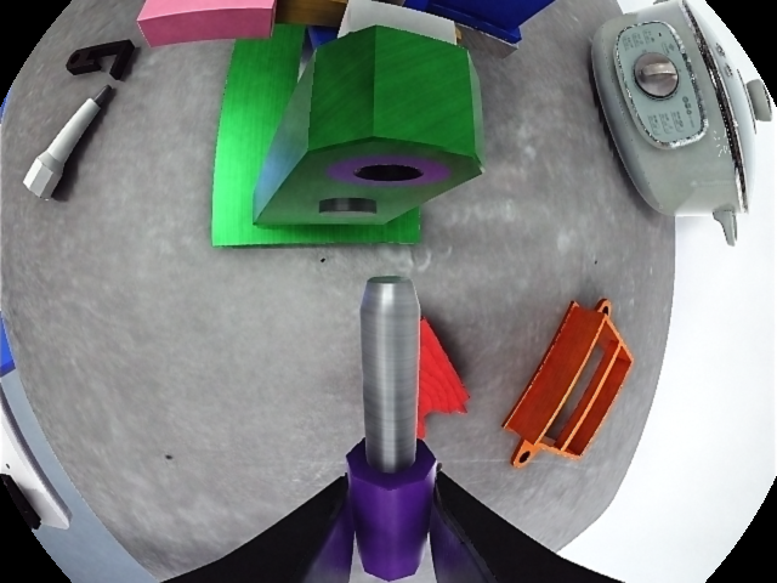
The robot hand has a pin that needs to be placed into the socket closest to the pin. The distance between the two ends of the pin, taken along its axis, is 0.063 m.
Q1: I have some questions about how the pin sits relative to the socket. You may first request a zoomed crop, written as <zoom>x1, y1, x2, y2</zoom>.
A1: <zoom>170, 60, 630, 520</zoom>
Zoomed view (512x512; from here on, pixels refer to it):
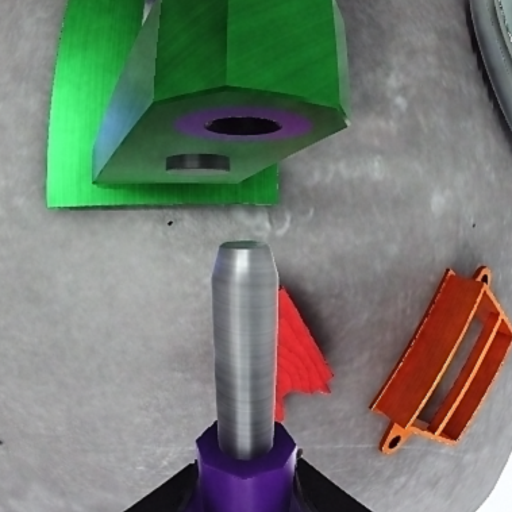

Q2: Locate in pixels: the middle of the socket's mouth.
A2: [243, 126]

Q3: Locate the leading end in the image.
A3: [244, 243]

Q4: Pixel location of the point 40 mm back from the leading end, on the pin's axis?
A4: [245, 488]

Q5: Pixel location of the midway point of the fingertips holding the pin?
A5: [245, 481]

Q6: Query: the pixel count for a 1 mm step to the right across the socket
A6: 7.7

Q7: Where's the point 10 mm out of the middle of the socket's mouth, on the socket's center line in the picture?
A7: [243, 202]

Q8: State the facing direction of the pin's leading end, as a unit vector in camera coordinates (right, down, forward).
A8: [-0.01, -0.99, -0.16]

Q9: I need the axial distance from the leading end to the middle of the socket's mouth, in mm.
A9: 14.8 mm

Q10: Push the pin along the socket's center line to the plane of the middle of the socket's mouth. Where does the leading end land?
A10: [243, 117]

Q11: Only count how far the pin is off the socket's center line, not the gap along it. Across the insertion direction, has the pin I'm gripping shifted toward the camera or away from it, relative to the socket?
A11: It has shifted toward the camera.

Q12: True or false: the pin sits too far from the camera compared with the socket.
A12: False
